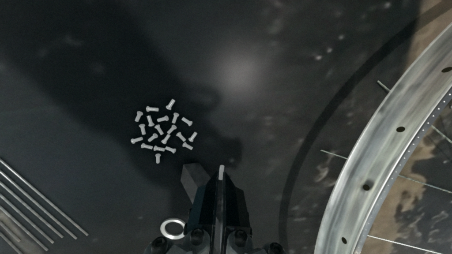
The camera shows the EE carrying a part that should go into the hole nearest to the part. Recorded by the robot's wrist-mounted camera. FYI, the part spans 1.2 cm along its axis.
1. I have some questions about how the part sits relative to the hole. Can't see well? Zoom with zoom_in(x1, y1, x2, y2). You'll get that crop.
zoom_in(150, 130, 250, 230)
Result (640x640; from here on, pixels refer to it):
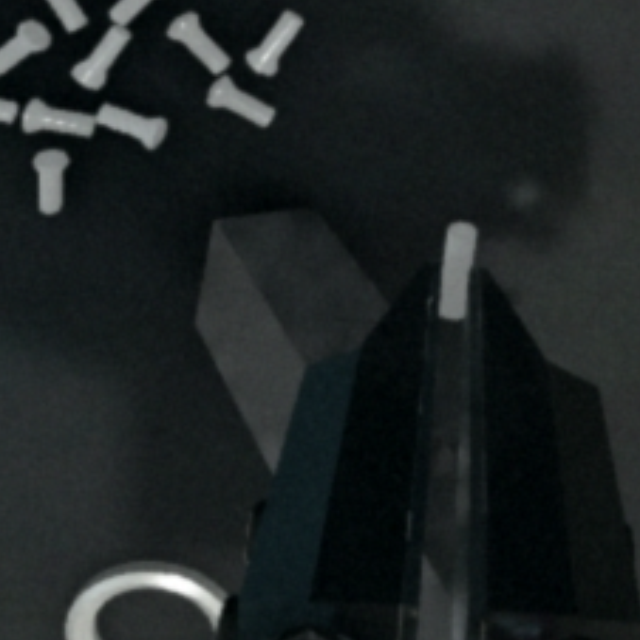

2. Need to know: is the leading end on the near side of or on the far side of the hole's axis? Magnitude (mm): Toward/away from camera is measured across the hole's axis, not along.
Near side, 2.3 mm

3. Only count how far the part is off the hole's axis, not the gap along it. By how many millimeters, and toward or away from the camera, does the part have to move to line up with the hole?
2.3 mm away from the camera.

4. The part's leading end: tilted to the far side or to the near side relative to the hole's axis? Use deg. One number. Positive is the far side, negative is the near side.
+3

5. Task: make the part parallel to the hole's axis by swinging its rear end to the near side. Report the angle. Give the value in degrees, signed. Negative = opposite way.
-3

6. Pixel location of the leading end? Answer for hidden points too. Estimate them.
(451,309)

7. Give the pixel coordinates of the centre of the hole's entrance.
(427,455)

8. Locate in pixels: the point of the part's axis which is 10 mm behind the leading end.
(460,245)

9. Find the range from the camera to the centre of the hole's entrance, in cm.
15.0 cm

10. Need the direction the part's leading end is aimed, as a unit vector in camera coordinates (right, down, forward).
[-0.13, 0.94, 0.32]

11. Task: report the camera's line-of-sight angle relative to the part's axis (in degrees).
52 deg

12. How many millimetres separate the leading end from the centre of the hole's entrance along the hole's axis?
25.6 mm

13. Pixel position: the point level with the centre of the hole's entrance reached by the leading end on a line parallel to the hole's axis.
(409,462)

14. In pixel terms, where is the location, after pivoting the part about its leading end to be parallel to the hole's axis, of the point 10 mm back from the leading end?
(468,245)

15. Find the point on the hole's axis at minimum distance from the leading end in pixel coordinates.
(468,304)
